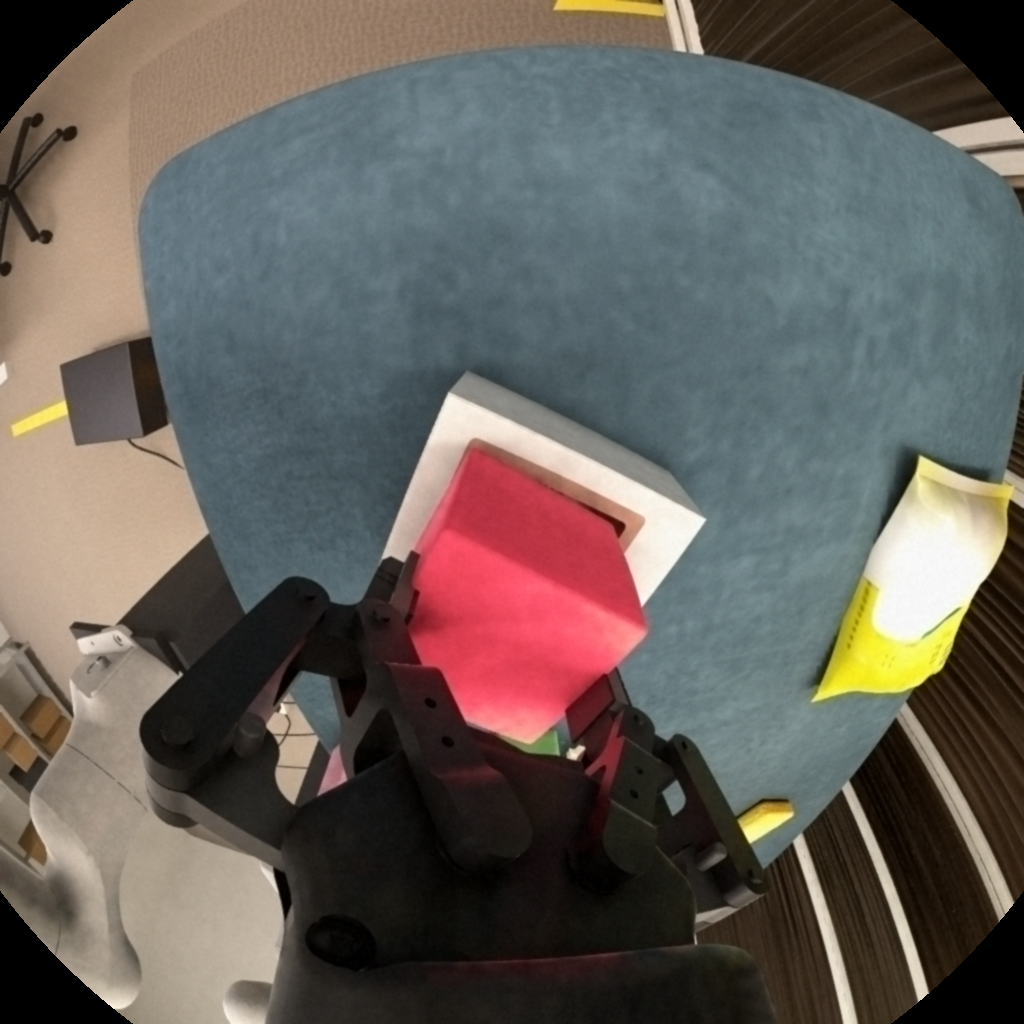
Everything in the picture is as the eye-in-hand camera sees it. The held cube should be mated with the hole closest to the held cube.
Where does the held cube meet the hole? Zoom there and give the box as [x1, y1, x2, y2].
[280, 350, 680, 750]
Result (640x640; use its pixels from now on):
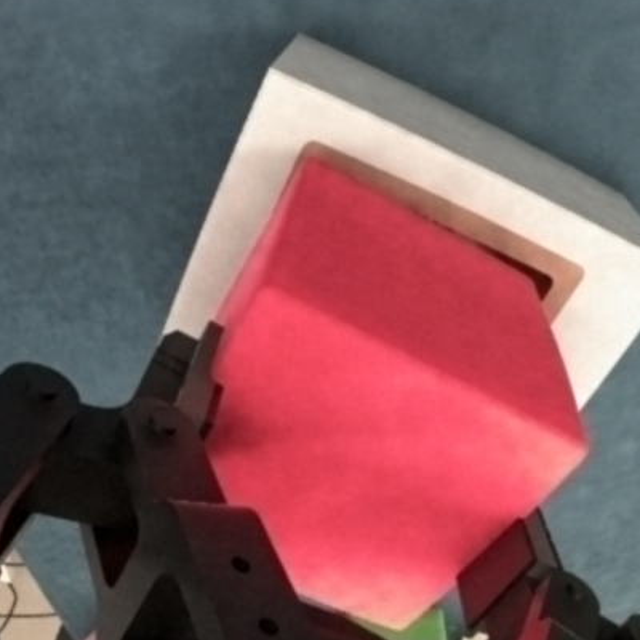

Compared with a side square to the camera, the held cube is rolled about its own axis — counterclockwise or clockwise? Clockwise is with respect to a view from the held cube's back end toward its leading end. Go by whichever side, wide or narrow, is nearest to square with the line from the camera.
Clockwise

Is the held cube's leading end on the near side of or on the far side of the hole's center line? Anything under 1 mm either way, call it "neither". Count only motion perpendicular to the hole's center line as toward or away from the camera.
Near side

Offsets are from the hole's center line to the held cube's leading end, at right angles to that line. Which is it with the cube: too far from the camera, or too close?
Too close to the camera, 5.6 mm.

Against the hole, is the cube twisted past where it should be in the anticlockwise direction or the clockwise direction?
clockwise
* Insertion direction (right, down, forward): [0.02, -0.45, 0.90]
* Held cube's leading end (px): (360, 315)
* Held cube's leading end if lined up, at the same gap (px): (384, 333)
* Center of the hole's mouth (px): (384, 329)

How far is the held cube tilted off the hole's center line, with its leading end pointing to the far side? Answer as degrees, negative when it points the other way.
-1
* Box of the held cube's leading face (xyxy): [199, 151, 534, 443]

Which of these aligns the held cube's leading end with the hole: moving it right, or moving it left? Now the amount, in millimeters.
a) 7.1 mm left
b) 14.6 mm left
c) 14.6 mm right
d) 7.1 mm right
d

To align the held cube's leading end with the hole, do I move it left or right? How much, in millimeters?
Right, 7.1 mm
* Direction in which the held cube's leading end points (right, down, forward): [0.03, -0.45, 0.89]
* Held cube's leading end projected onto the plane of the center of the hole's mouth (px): (360, 311)
